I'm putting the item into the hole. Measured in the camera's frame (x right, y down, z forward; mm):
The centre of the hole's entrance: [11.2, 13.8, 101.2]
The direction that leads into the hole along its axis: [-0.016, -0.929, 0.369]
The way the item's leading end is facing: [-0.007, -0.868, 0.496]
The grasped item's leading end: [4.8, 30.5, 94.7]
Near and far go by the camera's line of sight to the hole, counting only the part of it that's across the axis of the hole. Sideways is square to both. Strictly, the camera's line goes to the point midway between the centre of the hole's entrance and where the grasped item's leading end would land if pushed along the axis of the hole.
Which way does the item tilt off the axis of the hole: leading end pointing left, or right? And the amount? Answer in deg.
0.2° left

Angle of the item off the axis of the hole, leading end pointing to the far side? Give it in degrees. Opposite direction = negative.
8.1

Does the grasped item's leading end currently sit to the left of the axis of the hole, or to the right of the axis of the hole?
left
